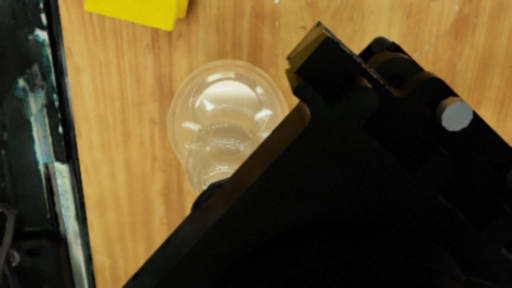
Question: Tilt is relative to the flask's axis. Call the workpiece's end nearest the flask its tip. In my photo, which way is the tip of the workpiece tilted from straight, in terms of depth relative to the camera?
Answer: Toward the camera
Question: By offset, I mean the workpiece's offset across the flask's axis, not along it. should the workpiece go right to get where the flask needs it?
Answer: yes
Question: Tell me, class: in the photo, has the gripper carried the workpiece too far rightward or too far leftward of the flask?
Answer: It has carried it too far leftward.
